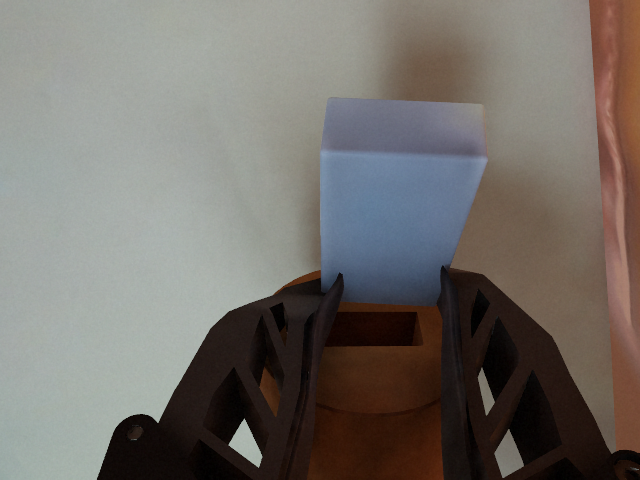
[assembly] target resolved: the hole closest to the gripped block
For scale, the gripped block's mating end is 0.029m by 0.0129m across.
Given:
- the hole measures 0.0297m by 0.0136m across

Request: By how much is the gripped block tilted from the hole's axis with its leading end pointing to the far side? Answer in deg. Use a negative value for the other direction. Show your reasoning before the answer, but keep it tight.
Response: If it were straight, the gripped block would be seen about 53° from end-on
It's seen about 29° from end-on
Its tail end leans 53 - 29 = 24° to the near side, so its leading end points to the far side
Answer: +24
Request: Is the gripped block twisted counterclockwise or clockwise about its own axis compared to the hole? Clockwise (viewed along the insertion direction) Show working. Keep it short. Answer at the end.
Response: Across its leading end, its midline runs from (322, 281) to (436, 288)
Matched to the hole, that would run from (322, 286) to (436, 283)
So it's rolled about 6° clockwise
Answer: Clockwise
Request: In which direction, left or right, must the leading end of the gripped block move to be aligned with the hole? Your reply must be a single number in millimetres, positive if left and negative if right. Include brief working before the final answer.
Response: Leading end at (379, 284), hole at (364, 328)
Gap along the axis ≈ 12.5 mm
Pushed straight in, it lands at (375, 322)
Its miss has a component of 10.4 px right
Scale that way ≈ 3.82 px/mm
Offset = 10.4 / 3.82 = 2.7 mm
Answer: +2.7
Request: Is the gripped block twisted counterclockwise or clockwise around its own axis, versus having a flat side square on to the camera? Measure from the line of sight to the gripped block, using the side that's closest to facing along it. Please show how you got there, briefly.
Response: Across its leading end, its midline runs from (322, 281) to (436, 288)
Square to the camera, that would run from (323, 275) to (436, 294)
So it's rolled about 7° counterclockwise
Answer: Counterclockwise
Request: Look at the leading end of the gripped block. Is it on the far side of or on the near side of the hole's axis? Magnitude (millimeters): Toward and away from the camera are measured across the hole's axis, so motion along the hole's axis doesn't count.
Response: Far side, 2.9 mm
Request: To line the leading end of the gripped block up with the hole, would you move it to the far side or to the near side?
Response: Near side
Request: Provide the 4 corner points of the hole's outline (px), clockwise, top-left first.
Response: (308, 311), (417, 311), (425, 346), (308, 346)
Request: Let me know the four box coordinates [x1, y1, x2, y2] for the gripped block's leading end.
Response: [320, 260, 437, 310]
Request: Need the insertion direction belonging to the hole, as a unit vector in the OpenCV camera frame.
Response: [-0.02, 0.84, 0.55]
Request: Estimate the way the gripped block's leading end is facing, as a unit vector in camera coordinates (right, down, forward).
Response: [0.01, 0.55, 0.84]
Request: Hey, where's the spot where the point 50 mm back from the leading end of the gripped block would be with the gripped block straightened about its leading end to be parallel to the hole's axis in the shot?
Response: (398, 94)
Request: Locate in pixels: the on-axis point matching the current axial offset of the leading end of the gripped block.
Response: (368, 290)
